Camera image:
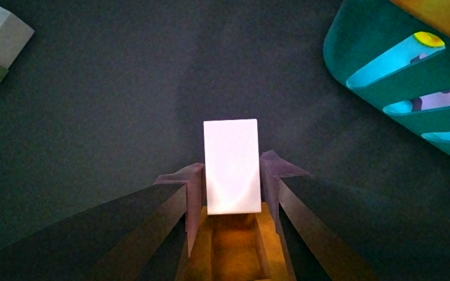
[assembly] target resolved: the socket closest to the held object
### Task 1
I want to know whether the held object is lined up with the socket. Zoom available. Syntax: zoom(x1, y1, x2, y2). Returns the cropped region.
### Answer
zoom(110, 41, 350, 281)
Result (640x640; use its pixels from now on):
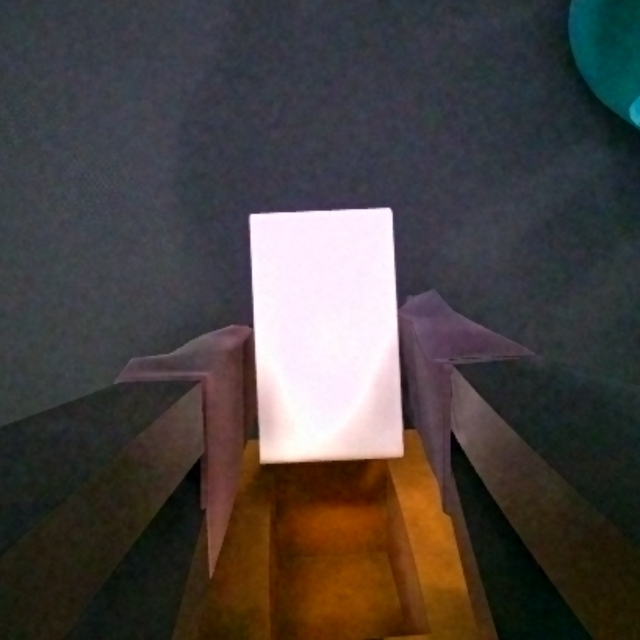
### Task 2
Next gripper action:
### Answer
Tilt the held object's rear end 22° nearer to the camera, pivoting on its leading end. Move the held object 1.3 mm to the right and 11.9 mm nearer to the camera. Then guide it straight in.
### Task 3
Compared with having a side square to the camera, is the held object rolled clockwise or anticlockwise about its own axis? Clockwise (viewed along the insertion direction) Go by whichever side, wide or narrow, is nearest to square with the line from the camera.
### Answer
anticlockwise
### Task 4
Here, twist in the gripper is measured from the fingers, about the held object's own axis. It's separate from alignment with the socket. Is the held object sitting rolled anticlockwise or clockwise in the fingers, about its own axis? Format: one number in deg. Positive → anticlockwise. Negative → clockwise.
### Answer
4
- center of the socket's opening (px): (338, 537)
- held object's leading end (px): (327, 434)
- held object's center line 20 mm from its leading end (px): (322, 320)
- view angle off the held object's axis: 77°
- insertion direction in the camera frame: [0.05, 0.94, 0.34]
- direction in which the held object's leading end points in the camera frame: [0.04, 1.00, -0.03]
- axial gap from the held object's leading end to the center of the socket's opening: 11.7 mm
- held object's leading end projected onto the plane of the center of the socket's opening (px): (329, 488)
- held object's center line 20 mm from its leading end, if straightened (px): (323, 331)
